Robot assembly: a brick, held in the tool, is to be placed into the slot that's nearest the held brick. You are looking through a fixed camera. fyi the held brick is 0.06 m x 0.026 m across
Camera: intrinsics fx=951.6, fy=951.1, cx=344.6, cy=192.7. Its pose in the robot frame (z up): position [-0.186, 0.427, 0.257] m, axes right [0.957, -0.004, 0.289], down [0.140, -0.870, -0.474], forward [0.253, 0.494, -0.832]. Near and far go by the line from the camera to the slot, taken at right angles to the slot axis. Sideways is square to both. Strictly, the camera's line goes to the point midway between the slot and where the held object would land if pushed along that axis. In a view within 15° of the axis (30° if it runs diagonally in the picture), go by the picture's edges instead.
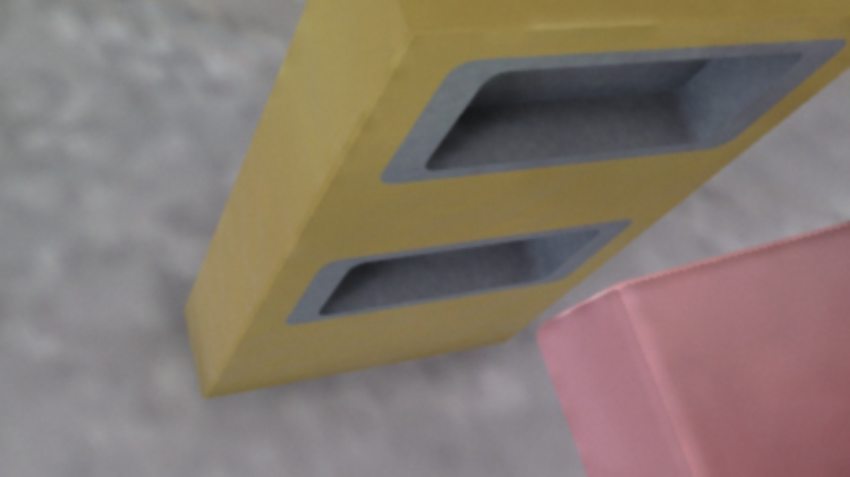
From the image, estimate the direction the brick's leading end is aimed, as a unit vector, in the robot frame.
[-0.34, 0.93, 0.11]

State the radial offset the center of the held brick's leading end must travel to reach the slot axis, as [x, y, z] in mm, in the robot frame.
[-4.7, -1.3, -1.9]

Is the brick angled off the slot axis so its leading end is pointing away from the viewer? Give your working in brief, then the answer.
If it were straight, the brick would be seen about 77° from end-on
It's seen about 85° from end-on
Its rear end leans 85 - 77 = 8° away from the viewer, so its leading end points toward the viewer
Final answer: No

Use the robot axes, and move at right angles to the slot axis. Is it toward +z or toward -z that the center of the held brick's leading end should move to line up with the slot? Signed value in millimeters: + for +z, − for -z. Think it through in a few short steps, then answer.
Move to the right ≈ -4.9 mm, along [0.70, 0.20, 0.69]
Move away from the viewer ≈ -2.0 mm, along [0.66, 0.19, -0.73]
z: -4.9 × 0.69 + -2.0 × -0.73 = -1.9 mm
Final answer: -1.9

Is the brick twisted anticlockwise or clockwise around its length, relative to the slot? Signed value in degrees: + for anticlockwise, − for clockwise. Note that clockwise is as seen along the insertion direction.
1
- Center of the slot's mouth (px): [614, 112]
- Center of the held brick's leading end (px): [718, 264]

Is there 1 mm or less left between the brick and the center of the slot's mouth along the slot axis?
No
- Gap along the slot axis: 30.7 mm
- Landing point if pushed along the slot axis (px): [643, 104]
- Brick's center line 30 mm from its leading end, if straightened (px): [804, 449]
